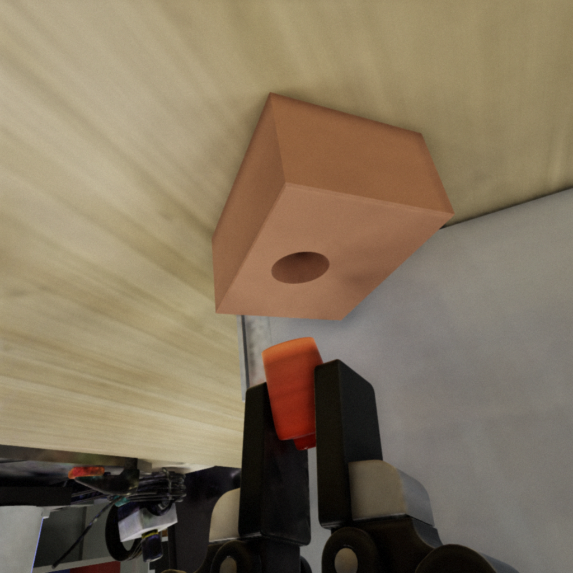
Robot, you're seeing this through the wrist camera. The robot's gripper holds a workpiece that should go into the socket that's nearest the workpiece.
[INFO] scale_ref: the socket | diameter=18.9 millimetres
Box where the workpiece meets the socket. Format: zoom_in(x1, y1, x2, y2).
zoom_in(170, 220, 440, 490)
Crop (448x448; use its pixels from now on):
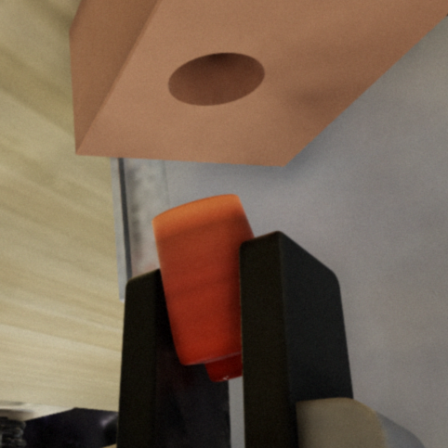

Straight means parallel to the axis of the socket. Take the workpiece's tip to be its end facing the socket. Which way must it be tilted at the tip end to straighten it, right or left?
right

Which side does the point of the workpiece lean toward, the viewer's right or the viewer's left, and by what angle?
The viewer's left, 7°

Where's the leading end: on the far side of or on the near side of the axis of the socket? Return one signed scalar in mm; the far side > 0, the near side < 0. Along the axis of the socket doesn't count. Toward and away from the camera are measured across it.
-2.3

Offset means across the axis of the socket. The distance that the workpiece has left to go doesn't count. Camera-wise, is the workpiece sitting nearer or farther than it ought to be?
nearer

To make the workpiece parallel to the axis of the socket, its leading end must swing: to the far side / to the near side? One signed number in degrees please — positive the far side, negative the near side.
13

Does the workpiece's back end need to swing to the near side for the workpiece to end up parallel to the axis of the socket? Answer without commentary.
Yes
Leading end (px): [194, 207]
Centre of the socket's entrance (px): [216, 80]
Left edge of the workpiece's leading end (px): [150, 220]
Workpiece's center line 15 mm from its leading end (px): [219, 293]
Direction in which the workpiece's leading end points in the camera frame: [-0.27, -0.92, 0.28]
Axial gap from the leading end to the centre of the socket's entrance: 26.2 mm
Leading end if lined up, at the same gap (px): [238, 205]
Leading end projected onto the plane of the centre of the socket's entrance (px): [176, 80]
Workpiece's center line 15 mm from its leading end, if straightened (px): [207, 293]
